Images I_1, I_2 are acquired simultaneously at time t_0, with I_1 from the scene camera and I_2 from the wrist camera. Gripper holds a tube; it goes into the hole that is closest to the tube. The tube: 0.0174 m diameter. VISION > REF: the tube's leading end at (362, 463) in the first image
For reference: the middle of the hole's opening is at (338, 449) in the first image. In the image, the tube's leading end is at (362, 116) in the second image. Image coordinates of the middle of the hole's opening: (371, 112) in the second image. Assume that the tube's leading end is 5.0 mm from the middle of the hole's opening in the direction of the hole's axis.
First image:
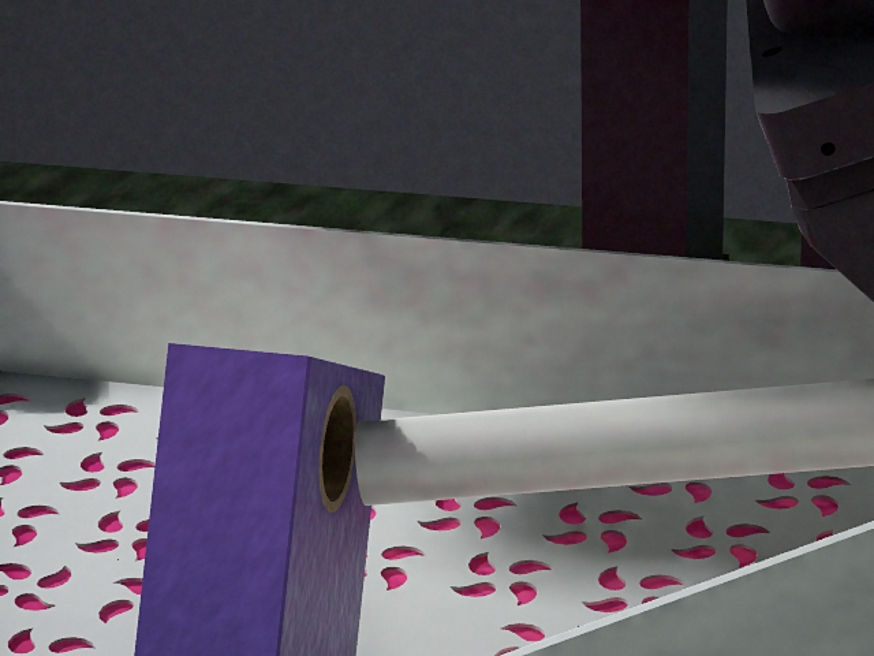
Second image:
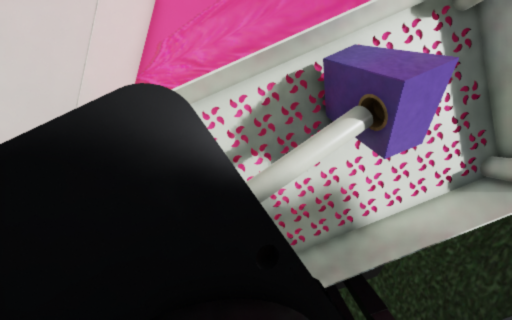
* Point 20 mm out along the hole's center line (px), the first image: (431, 458)
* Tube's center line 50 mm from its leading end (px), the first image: (604, 444)
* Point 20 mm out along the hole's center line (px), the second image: (344, 124)
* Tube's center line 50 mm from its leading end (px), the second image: (305, 156)
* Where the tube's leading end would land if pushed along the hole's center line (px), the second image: (368, 113)
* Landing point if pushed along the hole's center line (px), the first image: (339, 461)
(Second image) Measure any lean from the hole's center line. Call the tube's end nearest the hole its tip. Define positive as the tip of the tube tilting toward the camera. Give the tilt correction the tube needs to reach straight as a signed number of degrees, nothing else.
3.9
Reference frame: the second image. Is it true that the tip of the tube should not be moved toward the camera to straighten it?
No
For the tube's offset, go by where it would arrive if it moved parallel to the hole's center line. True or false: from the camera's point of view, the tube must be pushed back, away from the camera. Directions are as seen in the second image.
False
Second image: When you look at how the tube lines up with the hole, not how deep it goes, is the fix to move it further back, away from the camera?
No
